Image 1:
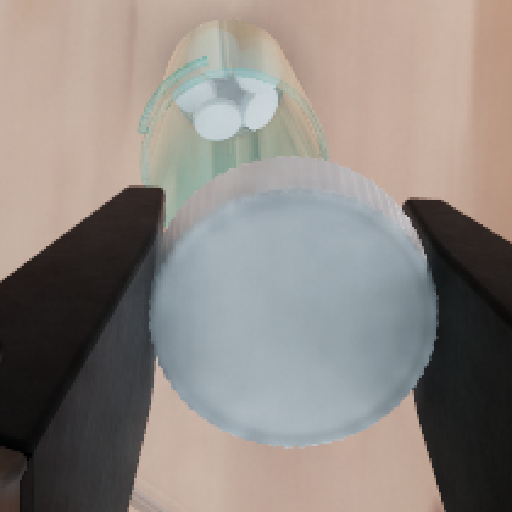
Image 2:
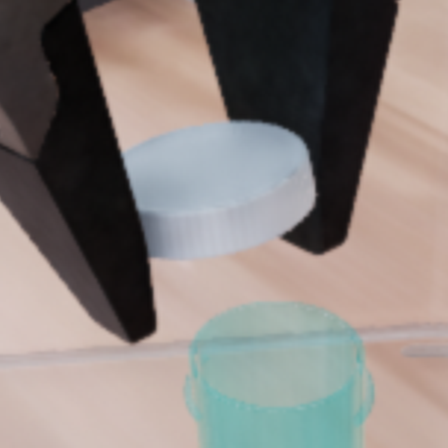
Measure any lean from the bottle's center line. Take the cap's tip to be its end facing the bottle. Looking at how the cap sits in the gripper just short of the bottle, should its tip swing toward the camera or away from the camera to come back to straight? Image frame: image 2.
Its tip should swing 9° away from the camera.
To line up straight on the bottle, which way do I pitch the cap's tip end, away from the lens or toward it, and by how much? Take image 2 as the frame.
Away from the lens, 9°
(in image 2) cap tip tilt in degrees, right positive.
6
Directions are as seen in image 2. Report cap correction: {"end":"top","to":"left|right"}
{"end":"top","to":"right"}
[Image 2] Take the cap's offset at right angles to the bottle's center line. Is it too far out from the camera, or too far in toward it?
Too far out from the camera, 1 mm.
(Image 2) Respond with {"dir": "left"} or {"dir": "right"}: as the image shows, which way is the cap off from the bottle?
{"dir": "left"}
